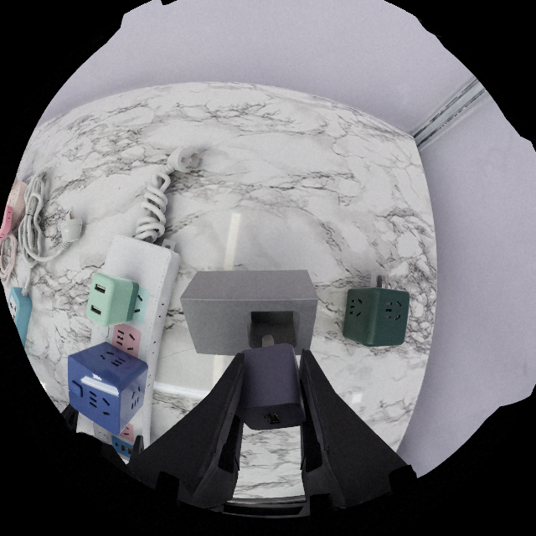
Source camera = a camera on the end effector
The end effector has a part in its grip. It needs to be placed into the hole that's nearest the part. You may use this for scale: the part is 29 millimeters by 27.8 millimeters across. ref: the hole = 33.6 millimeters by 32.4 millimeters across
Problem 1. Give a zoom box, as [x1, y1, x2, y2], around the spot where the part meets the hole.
[190, 270, 390, 470]
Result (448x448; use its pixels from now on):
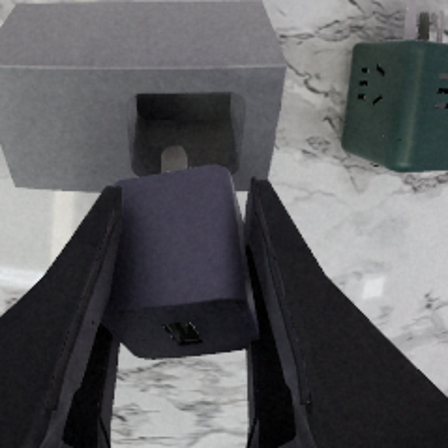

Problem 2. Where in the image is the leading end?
(179,163)

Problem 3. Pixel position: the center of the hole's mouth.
(185,139)

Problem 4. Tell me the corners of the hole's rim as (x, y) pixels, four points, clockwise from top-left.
(123,93), (247,91), (238,177), (132,178)

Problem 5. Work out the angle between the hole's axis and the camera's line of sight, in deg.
43°

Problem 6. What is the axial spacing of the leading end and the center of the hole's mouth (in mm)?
8.9 mm

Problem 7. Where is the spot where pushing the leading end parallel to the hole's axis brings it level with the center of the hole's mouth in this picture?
(179,141)

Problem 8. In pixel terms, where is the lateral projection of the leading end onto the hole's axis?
(186,162)

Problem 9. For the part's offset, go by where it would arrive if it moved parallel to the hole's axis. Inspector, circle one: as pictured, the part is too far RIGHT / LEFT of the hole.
Left

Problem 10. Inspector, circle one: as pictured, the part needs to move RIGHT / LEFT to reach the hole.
Right

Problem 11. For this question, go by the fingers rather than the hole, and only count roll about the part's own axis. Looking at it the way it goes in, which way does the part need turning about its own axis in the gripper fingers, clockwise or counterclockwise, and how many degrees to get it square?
14° clockwise

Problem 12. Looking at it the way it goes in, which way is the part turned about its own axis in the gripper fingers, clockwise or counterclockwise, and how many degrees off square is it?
14° counterclockwise

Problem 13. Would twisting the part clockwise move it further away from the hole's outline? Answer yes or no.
No

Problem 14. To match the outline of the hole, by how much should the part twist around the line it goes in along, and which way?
Clockwise, 14°.

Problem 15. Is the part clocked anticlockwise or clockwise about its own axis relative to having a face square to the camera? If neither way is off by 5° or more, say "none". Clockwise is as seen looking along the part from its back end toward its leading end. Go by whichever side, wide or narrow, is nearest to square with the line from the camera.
Anticlockwise
